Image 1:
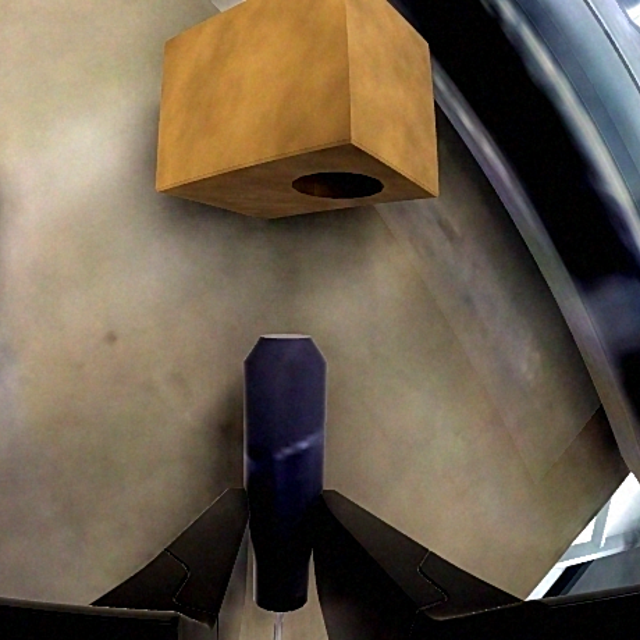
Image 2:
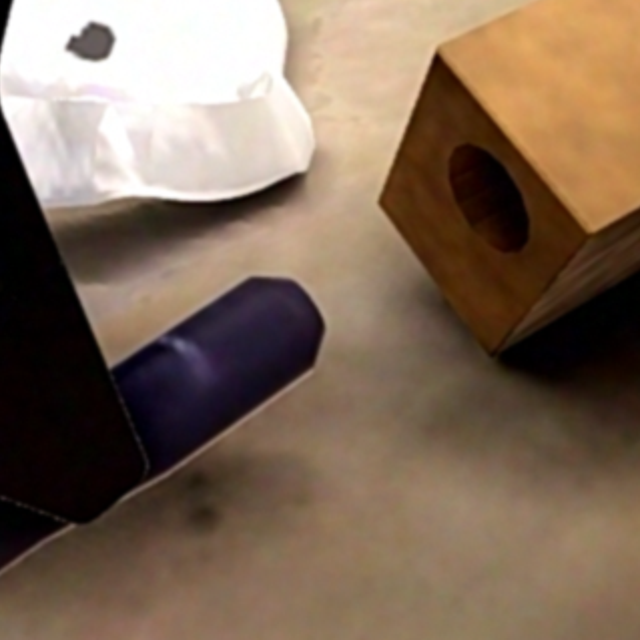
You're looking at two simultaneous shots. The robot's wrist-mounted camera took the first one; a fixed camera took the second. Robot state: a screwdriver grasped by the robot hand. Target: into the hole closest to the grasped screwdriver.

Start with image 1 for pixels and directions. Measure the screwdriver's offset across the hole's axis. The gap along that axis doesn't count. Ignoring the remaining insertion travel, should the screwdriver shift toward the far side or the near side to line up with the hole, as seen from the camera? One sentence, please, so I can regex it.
It should shift toward the near side.

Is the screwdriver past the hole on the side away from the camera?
Yes

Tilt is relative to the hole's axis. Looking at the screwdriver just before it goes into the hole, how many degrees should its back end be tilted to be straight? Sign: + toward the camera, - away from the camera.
+6°

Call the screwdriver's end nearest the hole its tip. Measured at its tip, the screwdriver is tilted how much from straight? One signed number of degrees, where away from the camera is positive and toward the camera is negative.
-6°

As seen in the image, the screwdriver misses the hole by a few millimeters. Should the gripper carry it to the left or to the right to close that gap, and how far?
To the right, 9 mm
